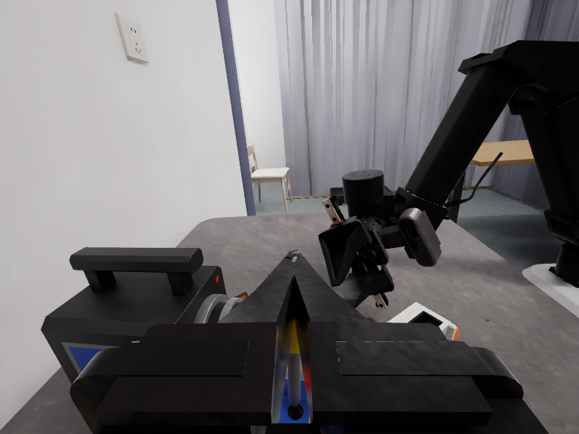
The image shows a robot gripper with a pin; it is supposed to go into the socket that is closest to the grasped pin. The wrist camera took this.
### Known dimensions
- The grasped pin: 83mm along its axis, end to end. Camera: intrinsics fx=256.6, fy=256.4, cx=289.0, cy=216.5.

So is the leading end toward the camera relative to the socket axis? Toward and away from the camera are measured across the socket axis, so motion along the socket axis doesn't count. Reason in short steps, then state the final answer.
Leading end at (294, 403), socket at (295, 411)
Gap along the axis ≈ 1.2 mm
Pushed straight in, it lands at (294, 404)
Its miss has a component of 6.7 px away from the camera
Scale that way ≈ 1.81 px/mm
Offset = 6.7 / 1.81 = 3.7 mm
Answer: No
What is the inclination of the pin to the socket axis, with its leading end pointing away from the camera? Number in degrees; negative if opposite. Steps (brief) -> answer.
If it were straight, the pin would be seen about 32° from end-on
It's seen about 30° from end-on
Its top leans 32 - 30 = 2° toward the camera, so its leading end points away from the camera
Answer: 2
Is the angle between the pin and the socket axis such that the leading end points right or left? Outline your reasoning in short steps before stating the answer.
Leading end at (294, 403)
50 mm back along its center line: (293, 343)
If it were straight, that would be at (288, 340)
The difference has a component of 5.3 px right
At about 1.95 px/mm, that's 5.3 / 1.95 = 2.7 mm
Its top leans asin(2.7 / 50) = 3° that way, so its leading end points left
Answer: Left
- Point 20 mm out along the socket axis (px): (293, 388)
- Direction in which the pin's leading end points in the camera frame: [0.02, 0.91, 0.41]
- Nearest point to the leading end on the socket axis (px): (295, 410)
